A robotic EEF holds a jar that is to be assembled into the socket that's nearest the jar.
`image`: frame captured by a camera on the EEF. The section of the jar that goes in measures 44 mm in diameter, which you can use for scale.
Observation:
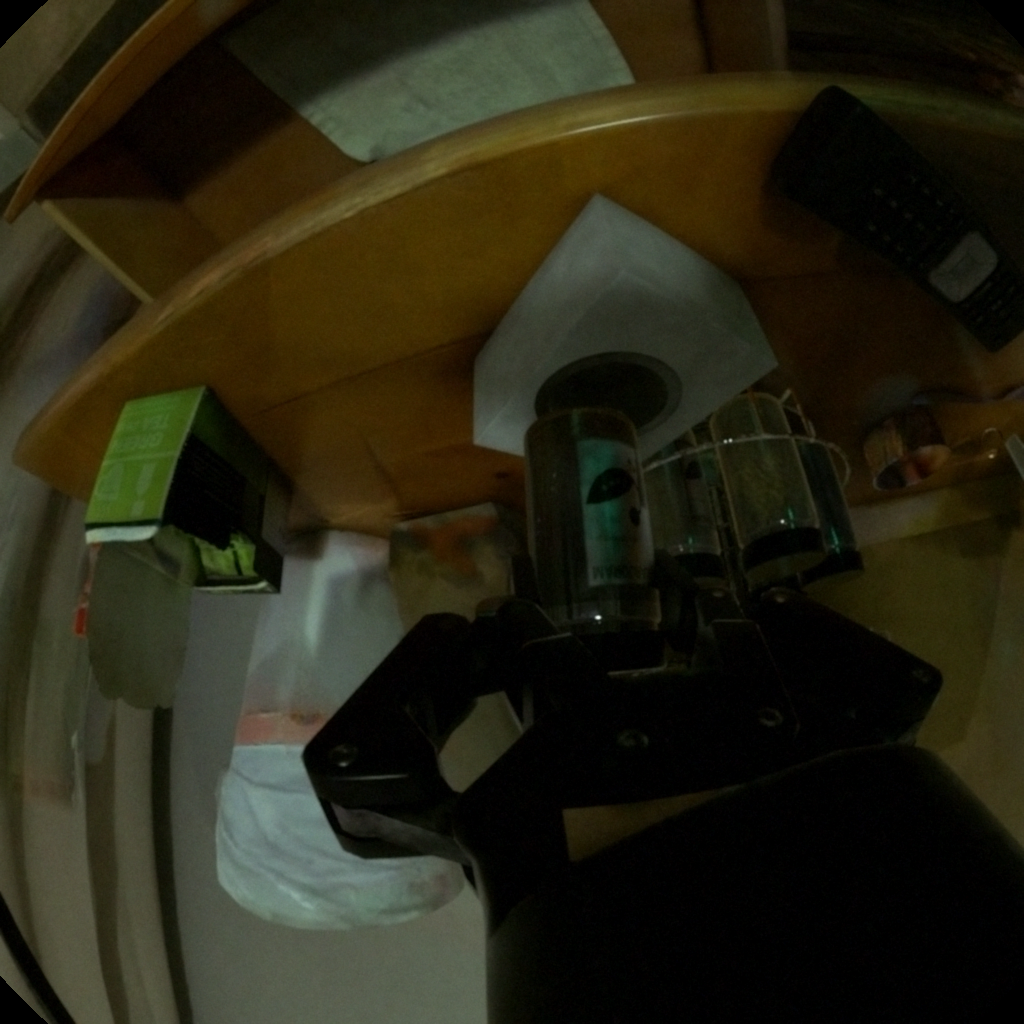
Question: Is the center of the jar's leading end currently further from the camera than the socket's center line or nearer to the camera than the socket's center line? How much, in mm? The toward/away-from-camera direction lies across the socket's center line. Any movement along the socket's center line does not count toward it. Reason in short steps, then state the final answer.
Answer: Leading end at (579, 433), socket at (609, 403)
Gap along the axis ≈ 8.4 mm
Pushed straight in, it lands at (576, 416)
Its miss has a component of 8.5 px further from the camera
Scale that way ≈ 1.49 px/mm
Offset = 8.5 / 1.49 = 5.7 mm
So: further, 5.7 mm
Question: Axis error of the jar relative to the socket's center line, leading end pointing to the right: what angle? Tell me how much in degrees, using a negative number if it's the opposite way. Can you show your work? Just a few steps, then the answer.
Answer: Leading end at (579, 433)
50 mm back along its center line: (591, 558)
If it were straight, that would be at (592, 555)
The difference has a component of 1.9 px to the left
At about 2.86 px/mm, that's 1.9 / 2.86 = 0.7 mm
Its back end leans asin(0.7 / 50) = 1° that way, so its leading end points to the right
So: 1
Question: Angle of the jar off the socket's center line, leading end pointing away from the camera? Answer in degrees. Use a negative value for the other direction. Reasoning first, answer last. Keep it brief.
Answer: If it were straight, the jar would be seen about 56° from end-on
It's seen about 61° from end-on
Its back end leans 61 - 56 = 5° further from the camera, so its leading end points nearer to the camera
So: -5
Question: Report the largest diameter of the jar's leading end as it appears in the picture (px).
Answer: 110 px
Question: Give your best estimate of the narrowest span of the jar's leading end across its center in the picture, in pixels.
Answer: 55 px
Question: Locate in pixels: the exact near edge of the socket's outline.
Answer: (604, 363)
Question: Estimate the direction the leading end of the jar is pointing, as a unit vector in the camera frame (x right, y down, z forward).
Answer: [-0.04, -0.93, 0.35]
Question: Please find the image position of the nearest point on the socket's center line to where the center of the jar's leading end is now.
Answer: (612, 420)
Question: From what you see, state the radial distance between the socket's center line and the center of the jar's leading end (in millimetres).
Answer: 14.7 mm
